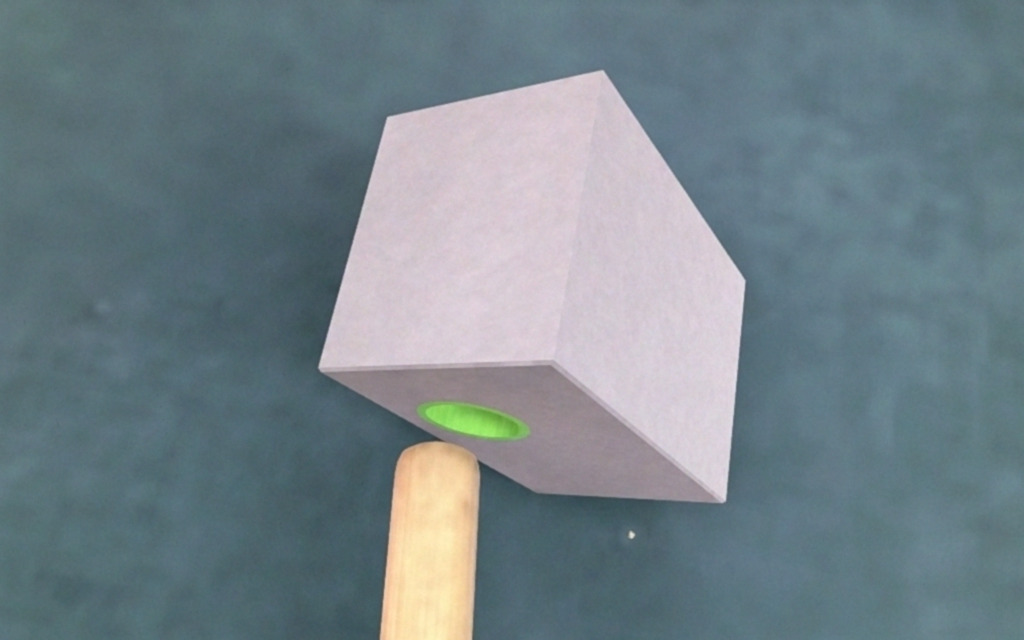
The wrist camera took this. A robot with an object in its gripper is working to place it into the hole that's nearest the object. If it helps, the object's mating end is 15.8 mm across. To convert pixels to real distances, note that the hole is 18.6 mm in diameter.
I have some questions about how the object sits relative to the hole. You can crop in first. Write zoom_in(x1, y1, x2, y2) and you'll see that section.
zoom_in(270, 270, 640, 640)
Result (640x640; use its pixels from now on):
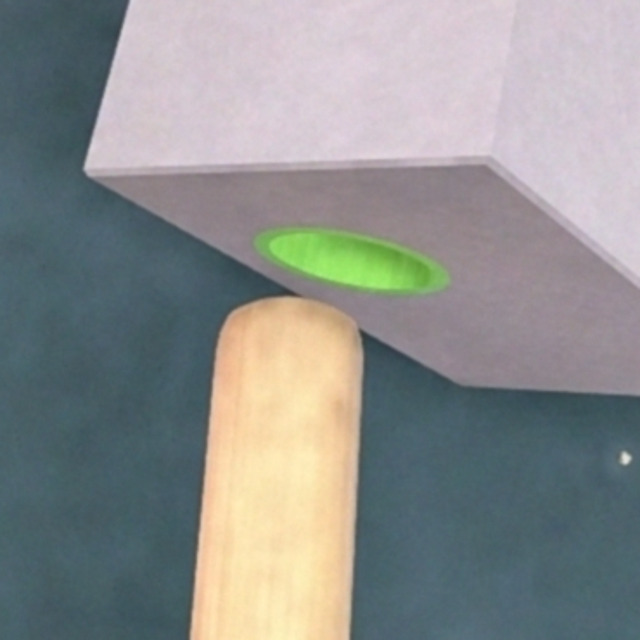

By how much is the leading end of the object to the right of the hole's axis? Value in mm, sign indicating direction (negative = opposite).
-5

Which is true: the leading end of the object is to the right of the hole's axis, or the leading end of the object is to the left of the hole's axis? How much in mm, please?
5 mm left

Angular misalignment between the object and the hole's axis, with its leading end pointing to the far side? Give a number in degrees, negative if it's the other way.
9

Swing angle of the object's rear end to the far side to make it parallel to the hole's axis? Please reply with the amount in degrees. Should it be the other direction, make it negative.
9

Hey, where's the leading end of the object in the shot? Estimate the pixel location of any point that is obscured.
[293, 312]

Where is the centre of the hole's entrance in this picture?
[352, 262]

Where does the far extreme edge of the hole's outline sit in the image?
[346, 283]

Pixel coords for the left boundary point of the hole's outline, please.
[268, 245]

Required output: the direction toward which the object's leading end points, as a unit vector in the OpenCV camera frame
[0.03, -0.86, 0.50]

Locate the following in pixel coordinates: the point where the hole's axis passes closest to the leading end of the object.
[339, 322]

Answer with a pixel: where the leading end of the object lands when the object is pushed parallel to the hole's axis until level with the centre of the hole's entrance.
[306, 252]

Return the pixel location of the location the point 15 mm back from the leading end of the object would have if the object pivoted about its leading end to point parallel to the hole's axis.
[263, 451]
